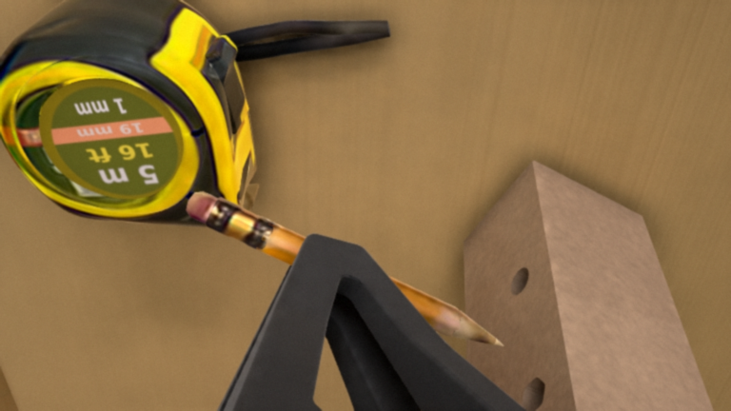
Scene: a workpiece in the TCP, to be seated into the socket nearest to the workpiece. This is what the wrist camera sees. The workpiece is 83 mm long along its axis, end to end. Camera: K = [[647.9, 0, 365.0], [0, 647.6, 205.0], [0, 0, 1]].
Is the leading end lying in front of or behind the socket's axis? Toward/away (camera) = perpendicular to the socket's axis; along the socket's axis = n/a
behind
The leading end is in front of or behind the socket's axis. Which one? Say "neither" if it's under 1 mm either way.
behind
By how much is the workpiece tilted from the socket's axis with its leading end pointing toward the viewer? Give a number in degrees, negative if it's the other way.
2
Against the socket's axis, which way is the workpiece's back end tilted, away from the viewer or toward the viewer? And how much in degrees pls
2° away
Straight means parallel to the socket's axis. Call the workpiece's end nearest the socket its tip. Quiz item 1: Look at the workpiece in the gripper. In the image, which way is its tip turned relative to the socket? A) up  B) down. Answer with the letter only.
B
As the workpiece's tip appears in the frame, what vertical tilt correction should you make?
Tip tilted up
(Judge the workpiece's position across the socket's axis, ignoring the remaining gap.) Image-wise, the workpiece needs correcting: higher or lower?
Lower
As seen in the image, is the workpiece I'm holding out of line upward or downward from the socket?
upward
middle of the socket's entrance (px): (533, 395)
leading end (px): (504, 346)
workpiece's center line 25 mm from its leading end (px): (416, 304)
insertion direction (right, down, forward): [0.89, 0.41, 0.21]
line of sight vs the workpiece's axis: 64°
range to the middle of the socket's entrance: 16.9 cm
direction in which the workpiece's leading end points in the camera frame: [0.88, 0.44, 0.18]
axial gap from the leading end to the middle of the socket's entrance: 9.8 mm
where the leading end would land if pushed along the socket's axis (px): (537, 360)
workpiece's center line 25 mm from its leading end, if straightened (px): (416, 307)
